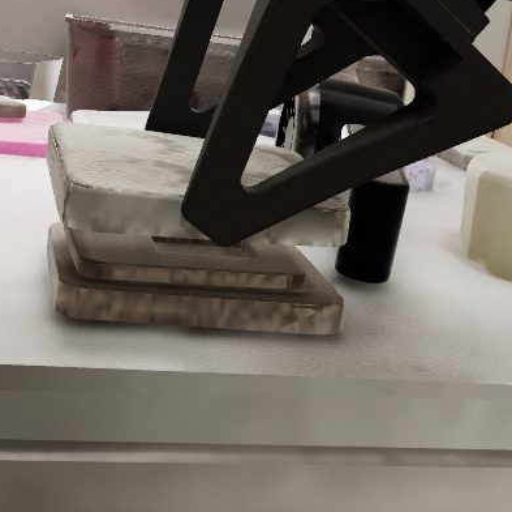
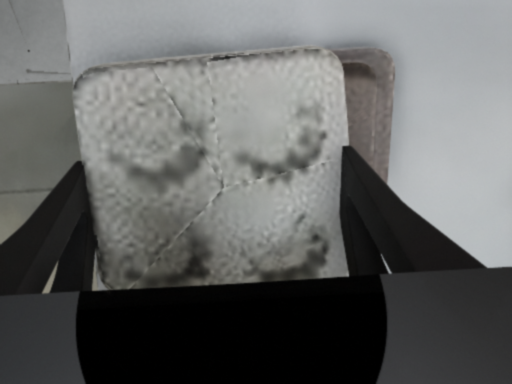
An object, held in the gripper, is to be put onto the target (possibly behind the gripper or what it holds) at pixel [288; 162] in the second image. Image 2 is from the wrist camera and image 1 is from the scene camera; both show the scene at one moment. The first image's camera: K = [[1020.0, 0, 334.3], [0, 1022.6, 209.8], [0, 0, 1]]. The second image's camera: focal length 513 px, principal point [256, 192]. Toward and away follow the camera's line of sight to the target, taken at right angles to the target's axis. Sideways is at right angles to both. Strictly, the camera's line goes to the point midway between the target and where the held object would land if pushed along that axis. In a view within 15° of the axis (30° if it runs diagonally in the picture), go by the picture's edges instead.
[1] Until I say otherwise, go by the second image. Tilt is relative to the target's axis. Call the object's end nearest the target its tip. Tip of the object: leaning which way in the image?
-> Right
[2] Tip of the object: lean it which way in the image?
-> Left
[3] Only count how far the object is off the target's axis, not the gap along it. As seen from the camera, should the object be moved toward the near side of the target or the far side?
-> far
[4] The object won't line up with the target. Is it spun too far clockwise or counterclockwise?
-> It's spun 3.7° too far counterclockwise.
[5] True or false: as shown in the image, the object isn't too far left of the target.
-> False
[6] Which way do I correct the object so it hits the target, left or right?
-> right
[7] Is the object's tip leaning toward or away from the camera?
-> It's leaning away from the camera.
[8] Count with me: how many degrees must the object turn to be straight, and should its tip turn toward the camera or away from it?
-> 2.2 degrees, toward the camera.
